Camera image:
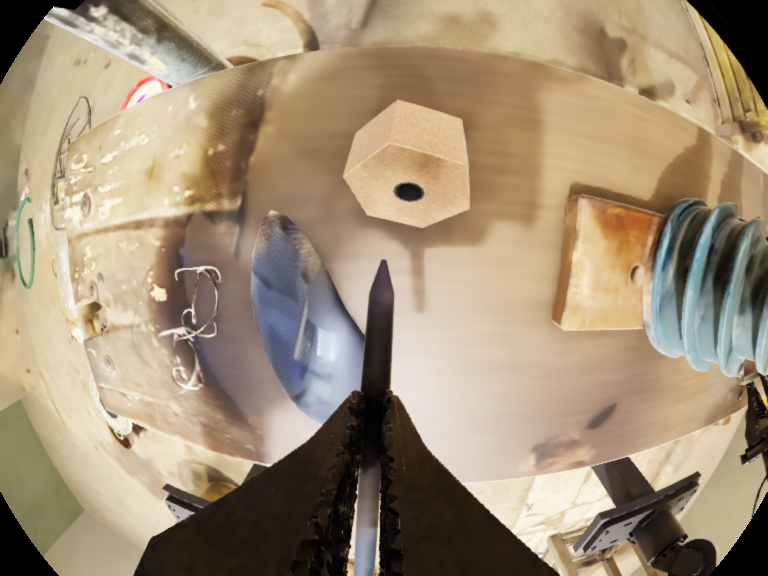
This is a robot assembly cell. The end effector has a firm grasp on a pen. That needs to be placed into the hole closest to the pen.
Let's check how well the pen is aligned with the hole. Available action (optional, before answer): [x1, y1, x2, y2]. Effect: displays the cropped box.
[250, 130, 520, 400]
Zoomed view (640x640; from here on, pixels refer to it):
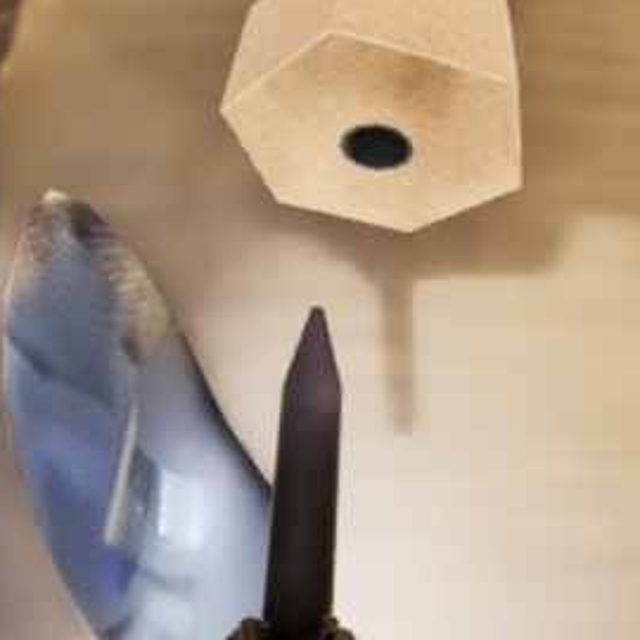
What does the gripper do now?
Swing the pen's rear end 4.2 degrees to the left and 3.3 degrees toward the viewer, pivoting on its leading end. Move the pen 6.0 mm to the right. Then push it straight in.
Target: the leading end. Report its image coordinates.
(317, 308)
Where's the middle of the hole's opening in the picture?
(376, 147)
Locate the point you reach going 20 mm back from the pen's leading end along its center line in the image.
(308, 437)
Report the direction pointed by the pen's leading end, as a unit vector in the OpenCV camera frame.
[0.06, -0.95, 0.30]
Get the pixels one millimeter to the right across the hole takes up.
5.8
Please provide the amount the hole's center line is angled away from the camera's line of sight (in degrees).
50.7
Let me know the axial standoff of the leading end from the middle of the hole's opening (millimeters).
32.5
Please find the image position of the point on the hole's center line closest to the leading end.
(356, 313)
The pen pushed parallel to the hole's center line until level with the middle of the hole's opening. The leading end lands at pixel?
(342, 144)
